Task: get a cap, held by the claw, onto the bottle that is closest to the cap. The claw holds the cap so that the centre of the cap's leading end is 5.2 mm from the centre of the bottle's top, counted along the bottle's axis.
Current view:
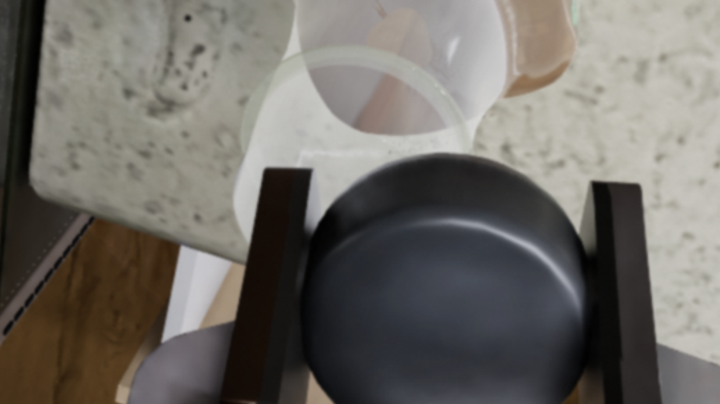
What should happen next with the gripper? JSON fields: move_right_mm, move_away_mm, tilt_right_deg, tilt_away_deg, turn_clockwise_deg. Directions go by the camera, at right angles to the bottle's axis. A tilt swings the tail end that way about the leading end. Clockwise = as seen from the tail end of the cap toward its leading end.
{"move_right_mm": -18.5, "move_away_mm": -0.5, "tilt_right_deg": -4, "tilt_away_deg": 7, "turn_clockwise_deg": 0}
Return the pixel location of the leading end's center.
[446, 274]
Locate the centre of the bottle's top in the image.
[331, 214]
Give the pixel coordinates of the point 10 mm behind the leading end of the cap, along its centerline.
[444, 314]
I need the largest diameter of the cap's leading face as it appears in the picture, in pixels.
276
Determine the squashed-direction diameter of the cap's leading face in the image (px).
234
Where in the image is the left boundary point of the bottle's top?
[231, 184]
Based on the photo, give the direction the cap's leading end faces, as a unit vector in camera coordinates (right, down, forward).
[0.07, -0.39, 0.92]
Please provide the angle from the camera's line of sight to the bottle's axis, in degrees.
37
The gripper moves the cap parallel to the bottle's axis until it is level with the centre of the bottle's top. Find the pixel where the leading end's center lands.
[450, 253]
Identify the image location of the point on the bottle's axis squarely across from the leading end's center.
[323, 235]
